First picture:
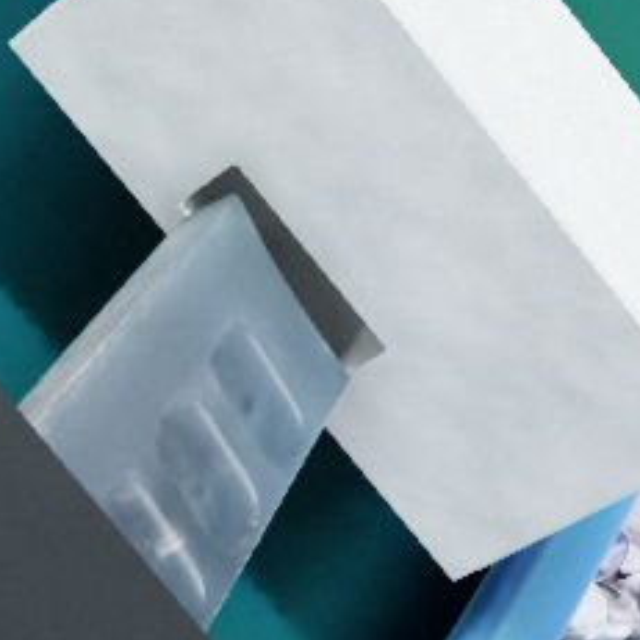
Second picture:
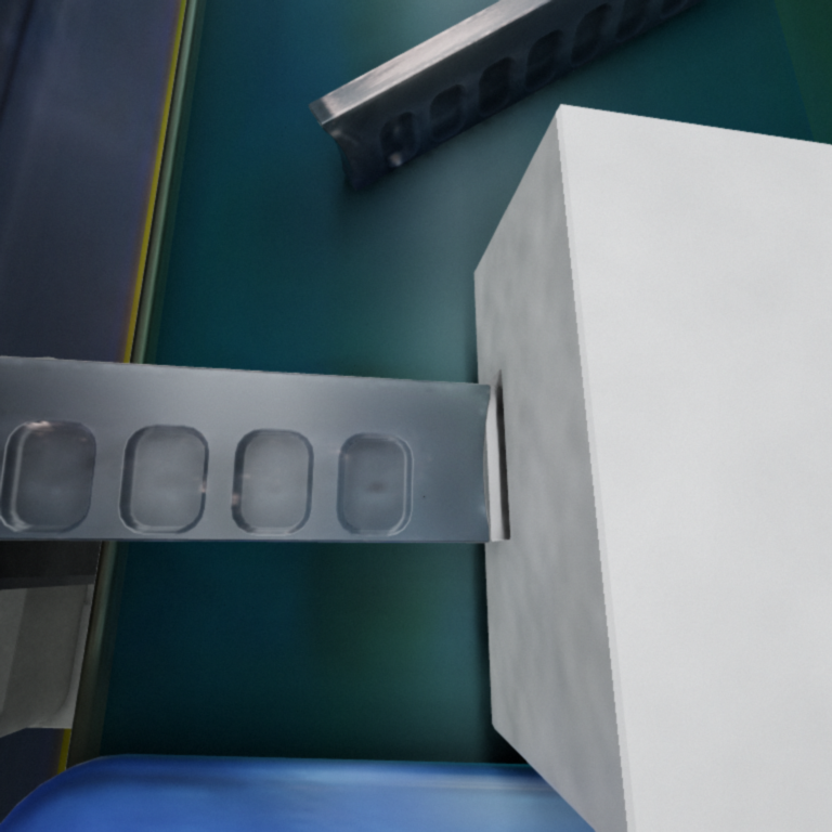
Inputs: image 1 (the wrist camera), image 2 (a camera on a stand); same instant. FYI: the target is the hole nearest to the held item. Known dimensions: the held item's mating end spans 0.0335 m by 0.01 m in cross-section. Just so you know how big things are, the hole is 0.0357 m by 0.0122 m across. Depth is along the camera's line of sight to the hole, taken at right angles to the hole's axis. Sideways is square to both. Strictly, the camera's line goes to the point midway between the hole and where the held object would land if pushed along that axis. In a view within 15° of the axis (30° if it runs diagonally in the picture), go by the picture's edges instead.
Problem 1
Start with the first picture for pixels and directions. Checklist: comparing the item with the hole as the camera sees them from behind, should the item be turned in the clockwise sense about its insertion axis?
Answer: No
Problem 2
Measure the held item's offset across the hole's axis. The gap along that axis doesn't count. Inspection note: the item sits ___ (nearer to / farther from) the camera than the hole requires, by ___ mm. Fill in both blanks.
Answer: Farther from, 3 mm
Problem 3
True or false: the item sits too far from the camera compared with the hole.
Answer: True
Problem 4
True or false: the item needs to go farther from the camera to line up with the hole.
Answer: False
